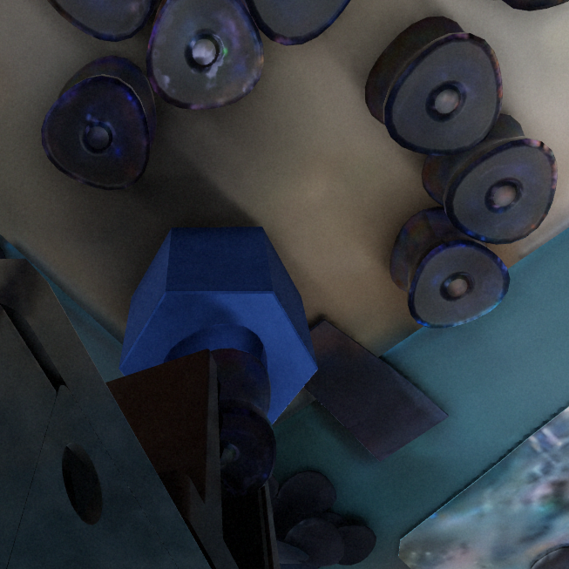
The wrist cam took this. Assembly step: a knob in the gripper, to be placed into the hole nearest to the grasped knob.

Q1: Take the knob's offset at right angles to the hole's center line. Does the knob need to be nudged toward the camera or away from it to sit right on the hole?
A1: Away from it
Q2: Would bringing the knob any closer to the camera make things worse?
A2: Yes
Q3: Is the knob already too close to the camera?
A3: Yes
